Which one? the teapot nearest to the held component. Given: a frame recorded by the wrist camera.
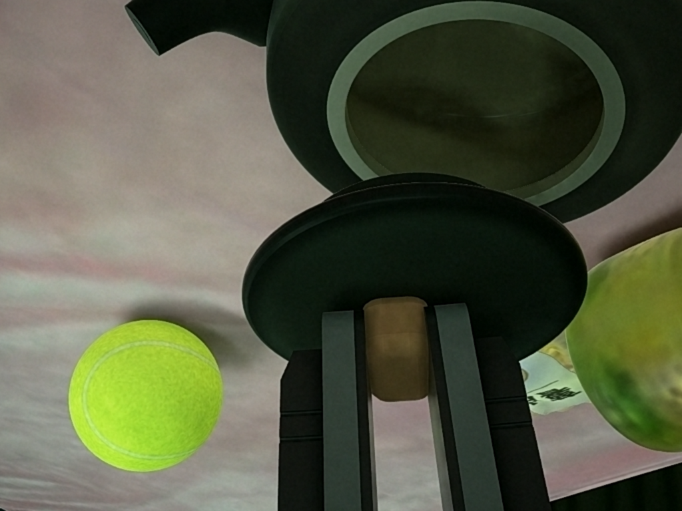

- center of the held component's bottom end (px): [408, 248]
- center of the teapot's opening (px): [470, 125]
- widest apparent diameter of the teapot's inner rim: 260 px
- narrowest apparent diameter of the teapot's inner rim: 185 px
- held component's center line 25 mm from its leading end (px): [417, 367]
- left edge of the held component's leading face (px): [296, 253]
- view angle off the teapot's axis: 44°
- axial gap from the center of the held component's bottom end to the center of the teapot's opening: 27 mm
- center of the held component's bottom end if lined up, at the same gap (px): [465, 233]
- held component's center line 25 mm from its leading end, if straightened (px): [396, 368]
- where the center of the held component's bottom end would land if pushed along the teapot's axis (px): [419, 143]
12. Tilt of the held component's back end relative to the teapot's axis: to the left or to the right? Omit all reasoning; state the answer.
right
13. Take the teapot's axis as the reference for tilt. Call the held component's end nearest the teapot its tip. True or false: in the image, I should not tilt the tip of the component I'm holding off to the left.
True
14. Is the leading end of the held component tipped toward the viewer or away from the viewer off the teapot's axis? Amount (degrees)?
away, 1°
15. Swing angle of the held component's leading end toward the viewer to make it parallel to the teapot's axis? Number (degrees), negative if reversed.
1
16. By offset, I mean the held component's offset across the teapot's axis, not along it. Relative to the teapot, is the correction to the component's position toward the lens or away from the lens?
Toward the lens
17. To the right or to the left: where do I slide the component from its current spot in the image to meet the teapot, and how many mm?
To the right, 10 mm
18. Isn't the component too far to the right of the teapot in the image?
No
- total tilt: 8°
